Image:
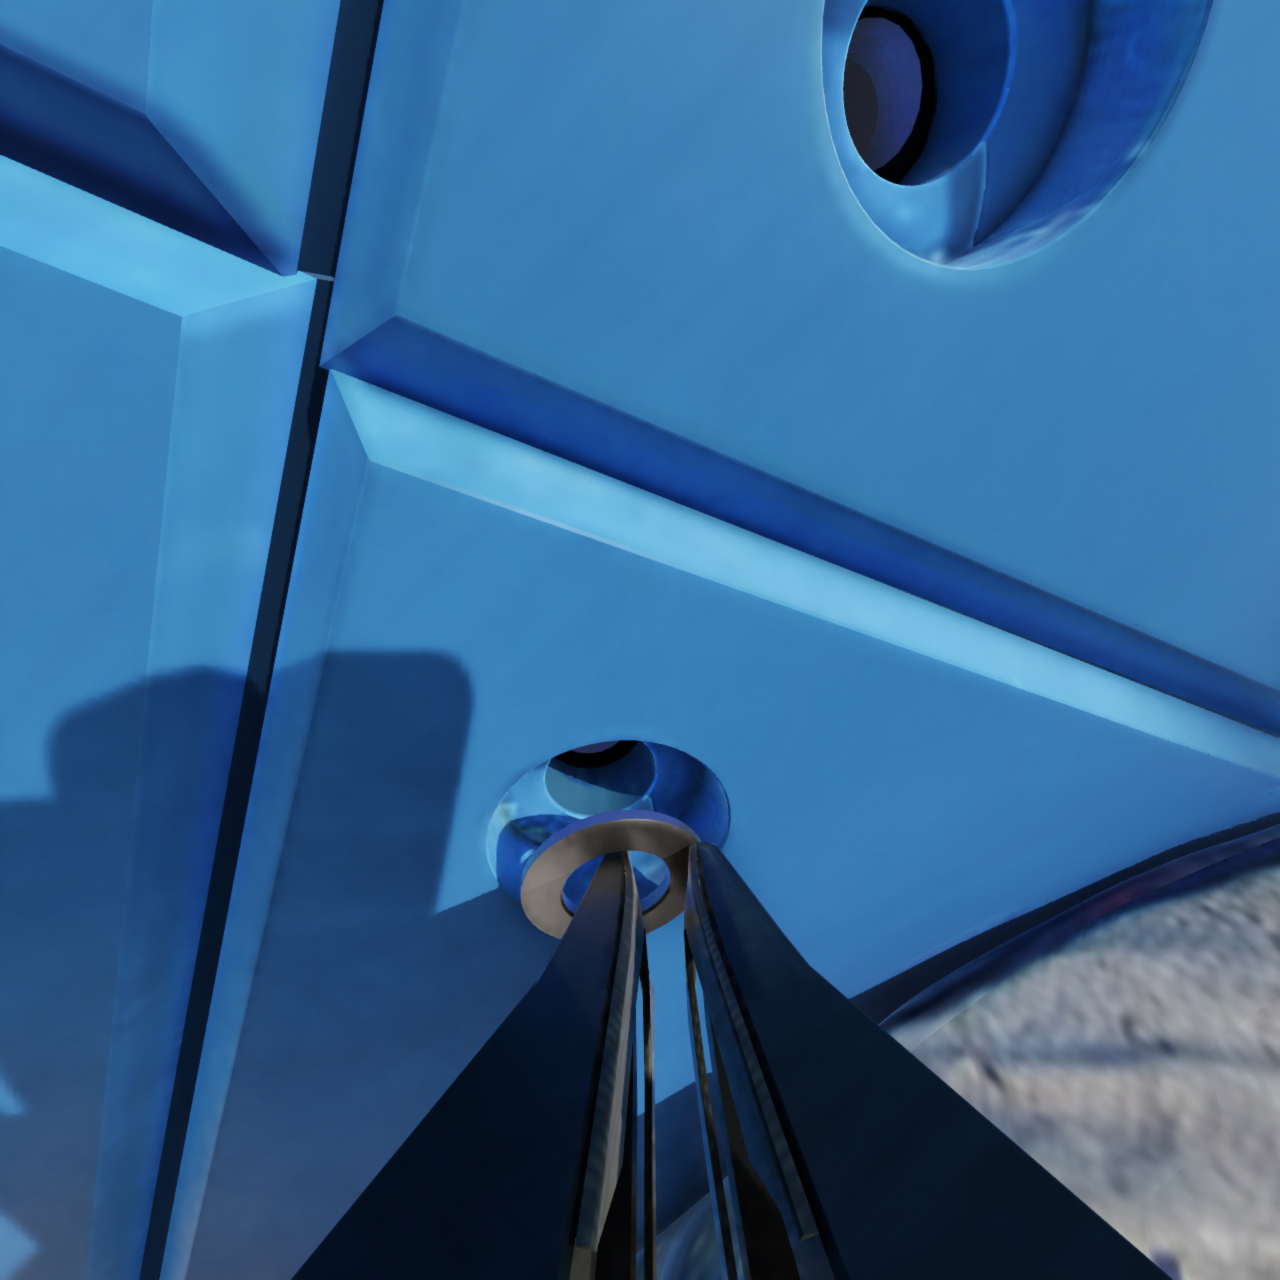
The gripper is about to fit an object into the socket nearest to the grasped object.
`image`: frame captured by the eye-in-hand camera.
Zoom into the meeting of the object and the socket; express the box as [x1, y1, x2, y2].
[380, 620, 840, 1080]
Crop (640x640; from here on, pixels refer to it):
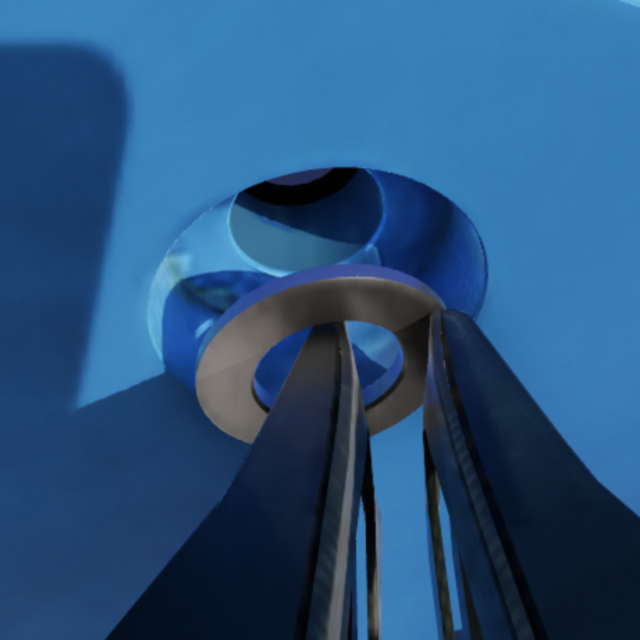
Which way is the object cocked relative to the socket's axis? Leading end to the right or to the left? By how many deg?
Left, 1 degree
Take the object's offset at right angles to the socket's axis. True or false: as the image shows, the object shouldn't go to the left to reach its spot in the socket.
True
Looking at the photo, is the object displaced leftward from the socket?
Yes
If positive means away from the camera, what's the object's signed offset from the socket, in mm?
+4 mm
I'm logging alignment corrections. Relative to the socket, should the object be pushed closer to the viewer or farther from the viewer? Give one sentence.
It should be pushed closer to the viewer.
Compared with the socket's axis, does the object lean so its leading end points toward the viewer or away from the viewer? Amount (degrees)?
Toward, 3 degrees
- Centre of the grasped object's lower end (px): [326, 354]
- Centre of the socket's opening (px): [324, 303]
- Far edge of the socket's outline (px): [342, 412]
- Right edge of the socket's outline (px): [488, 269]
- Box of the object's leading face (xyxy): [195, 262, 450, 433]
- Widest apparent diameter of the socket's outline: 339 px
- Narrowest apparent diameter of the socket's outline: 241 px
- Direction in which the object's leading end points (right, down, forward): [-0.19, -0.52, 0.83]
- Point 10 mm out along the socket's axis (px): [336, 373]
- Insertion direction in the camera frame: [-0.17, -0.47, 0.86]
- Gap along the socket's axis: 4 mm
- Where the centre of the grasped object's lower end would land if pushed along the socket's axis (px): [321, 325]
